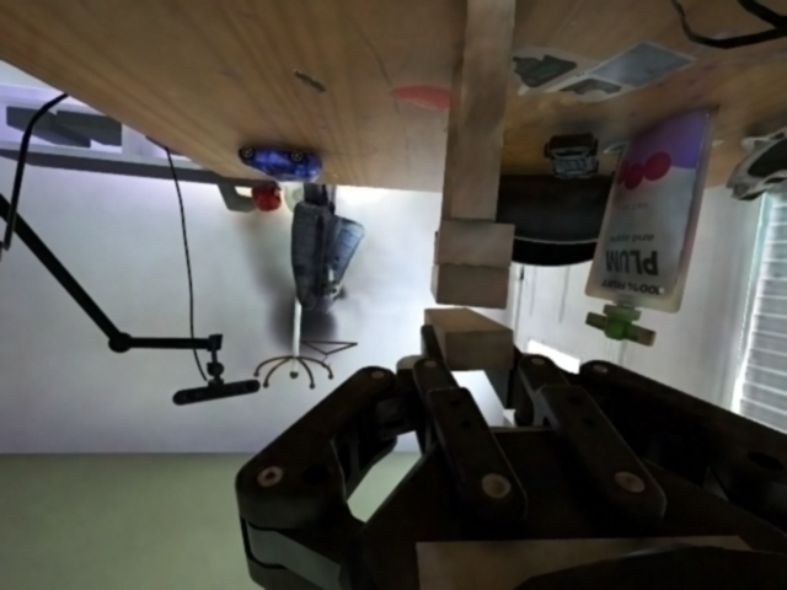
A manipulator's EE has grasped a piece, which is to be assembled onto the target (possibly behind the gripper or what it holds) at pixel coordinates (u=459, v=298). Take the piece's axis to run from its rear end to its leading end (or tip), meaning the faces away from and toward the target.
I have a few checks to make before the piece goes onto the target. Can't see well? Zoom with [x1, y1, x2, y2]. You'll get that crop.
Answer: [410, 260, 540, 390]
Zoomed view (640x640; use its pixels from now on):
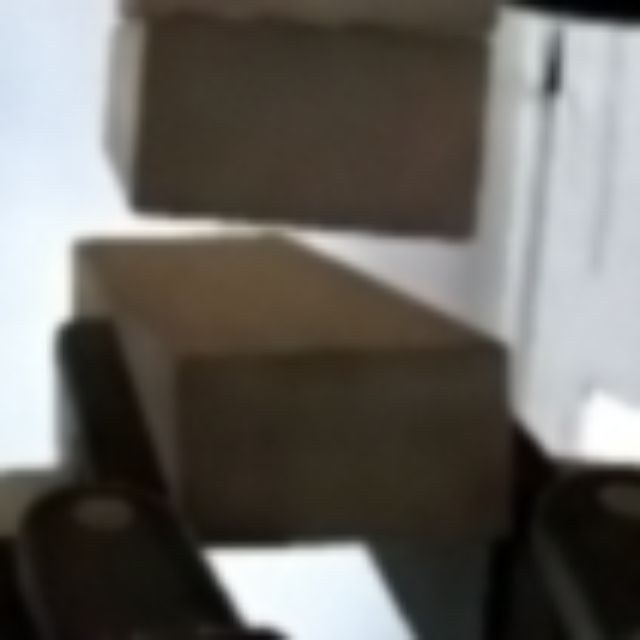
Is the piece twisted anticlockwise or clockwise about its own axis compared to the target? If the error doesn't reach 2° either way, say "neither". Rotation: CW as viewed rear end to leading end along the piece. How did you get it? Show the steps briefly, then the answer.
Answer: Across its leading end, its midline runs from [110, 283] to [372, 273]
Matched to the target, that would run from [109, 281] to [375, 275]
So it's rolled about 5° clockwise
=> Clockwise
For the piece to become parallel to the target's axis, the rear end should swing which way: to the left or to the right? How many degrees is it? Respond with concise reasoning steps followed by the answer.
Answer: Leading end at [241, 278]
10 mm back along its center line: [244, 385]
If it were straight, that would be at [232, 385]
The difference has a component of 11.3 px to the right
At about 10.84 px/mm, that's 11.3 / 10.84 = 1.0 mm
Its rear end leans asin(1.0 / 10) = 6° that way, so its leading end points to the left
=> Left, 6°
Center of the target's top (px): [245, 187]
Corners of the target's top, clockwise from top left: [98, 150], [322, 167], [483, 248], [123, 219]
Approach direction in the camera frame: [0.07, -0.99, -0.08]
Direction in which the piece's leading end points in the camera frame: [-0.03, -1.00, -0.07]
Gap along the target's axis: 8.5 mm
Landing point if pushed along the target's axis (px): [249, 187]
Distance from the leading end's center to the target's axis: 0.5 mm
